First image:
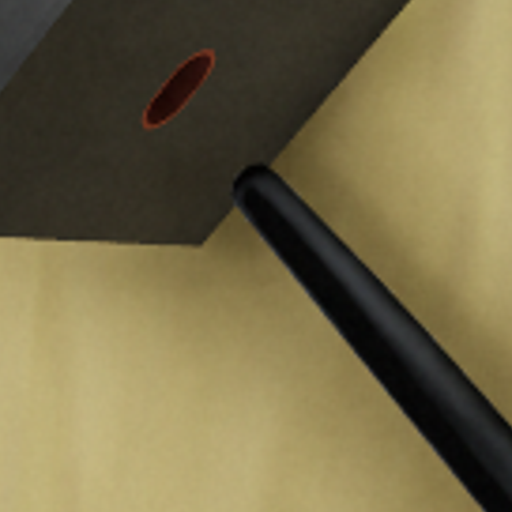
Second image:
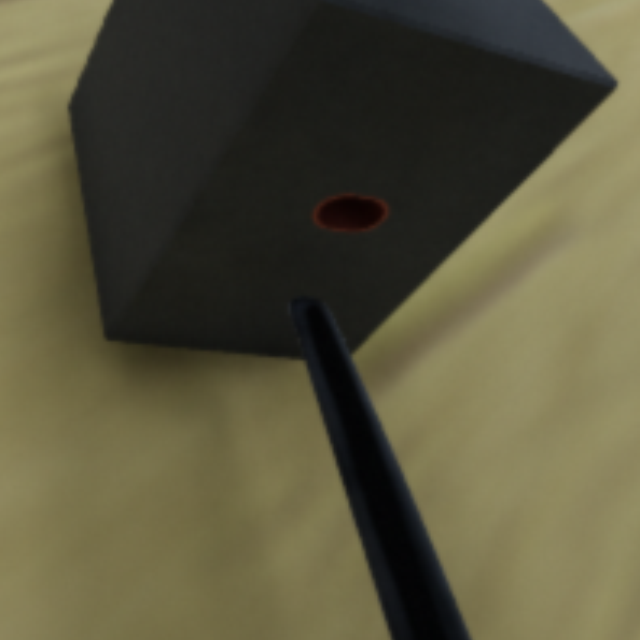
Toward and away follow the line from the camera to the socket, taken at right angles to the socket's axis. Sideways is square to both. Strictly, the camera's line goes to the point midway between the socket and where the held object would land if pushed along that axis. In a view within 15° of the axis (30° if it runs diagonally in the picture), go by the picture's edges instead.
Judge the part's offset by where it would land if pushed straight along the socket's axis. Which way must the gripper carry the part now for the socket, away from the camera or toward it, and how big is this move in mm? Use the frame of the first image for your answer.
Toward the camera, 7.8 mm.
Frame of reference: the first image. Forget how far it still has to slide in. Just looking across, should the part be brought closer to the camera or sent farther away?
closer
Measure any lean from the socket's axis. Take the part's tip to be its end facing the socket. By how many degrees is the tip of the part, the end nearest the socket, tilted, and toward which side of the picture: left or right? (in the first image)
3° to the right
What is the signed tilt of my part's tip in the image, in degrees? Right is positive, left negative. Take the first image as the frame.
3°
